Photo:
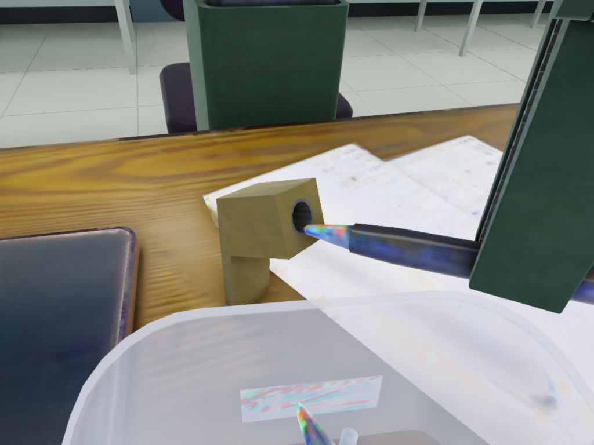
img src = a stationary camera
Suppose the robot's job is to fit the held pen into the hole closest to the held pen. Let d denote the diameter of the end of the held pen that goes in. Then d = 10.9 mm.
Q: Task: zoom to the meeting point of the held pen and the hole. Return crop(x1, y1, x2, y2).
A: crop(260, 180, 390, 310)
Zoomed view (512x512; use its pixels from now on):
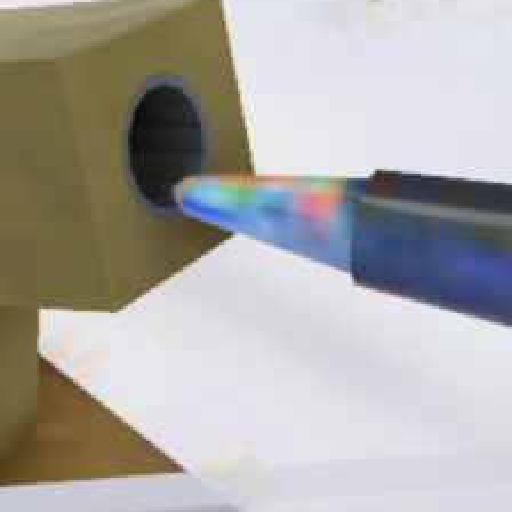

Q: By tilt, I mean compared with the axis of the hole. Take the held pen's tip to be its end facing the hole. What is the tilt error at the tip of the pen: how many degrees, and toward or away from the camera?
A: 15° toward the camera

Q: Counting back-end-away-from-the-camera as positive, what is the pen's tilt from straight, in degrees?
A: 15 degrees

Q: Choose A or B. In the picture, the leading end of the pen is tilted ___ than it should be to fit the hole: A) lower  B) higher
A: B

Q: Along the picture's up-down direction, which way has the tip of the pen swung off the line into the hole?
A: Upward
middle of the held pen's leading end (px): (173, 191)
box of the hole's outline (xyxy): [128, 83, 202, 208]
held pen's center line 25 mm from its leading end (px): (443, 241)
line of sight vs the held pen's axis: 69°
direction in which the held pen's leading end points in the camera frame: [-0.91, -0.16, 0.38]
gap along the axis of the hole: 1.4 mm
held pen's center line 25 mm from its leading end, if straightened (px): (420, 192)
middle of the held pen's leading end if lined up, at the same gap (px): (179, 146)
